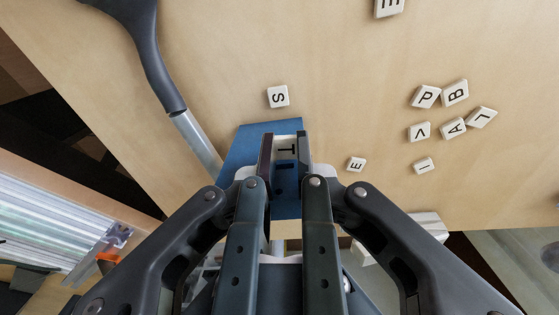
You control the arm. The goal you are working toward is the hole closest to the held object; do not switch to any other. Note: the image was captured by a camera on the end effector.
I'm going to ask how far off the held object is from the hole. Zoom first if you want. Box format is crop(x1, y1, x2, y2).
crop(230, 110, 330, 210)
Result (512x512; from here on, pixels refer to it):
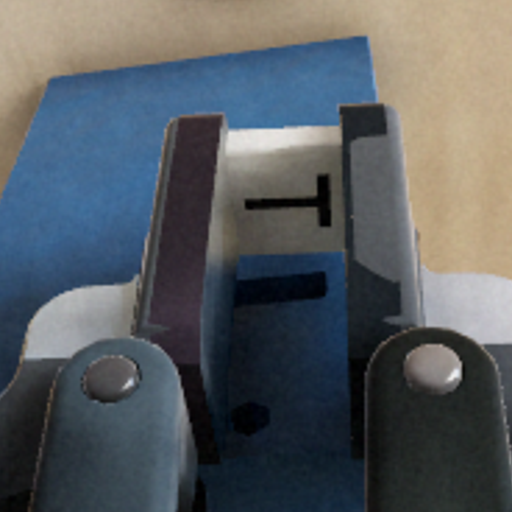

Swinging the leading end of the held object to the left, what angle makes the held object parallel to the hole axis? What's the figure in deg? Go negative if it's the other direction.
-4

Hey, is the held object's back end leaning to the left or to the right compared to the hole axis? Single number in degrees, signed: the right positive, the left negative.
4

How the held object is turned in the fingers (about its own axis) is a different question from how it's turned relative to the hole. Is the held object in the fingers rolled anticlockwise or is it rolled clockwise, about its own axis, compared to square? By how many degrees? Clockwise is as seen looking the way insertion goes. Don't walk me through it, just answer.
0°

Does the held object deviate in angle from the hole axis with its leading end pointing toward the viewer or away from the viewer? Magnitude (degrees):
6° away

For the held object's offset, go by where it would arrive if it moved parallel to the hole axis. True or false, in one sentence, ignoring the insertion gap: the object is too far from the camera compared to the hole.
True, it is too far from the camera.

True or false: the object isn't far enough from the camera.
False

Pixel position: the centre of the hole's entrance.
(254, 291)

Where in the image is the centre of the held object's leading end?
(291, 246)

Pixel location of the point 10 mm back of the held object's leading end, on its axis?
(287, 191)

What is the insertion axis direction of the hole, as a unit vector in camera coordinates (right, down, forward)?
[0.16, 0.78, 0.60]

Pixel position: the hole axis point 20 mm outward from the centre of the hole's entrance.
(229, 173)

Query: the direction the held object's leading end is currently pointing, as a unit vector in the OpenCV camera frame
[0.08, 0.73, 0.68]

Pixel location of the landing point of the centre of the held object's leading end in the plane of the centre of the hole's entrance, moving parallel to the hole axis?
(295, 271)

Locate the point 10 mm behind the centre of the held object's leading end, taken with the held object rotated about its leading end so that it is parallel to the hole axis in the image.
(281, 187)
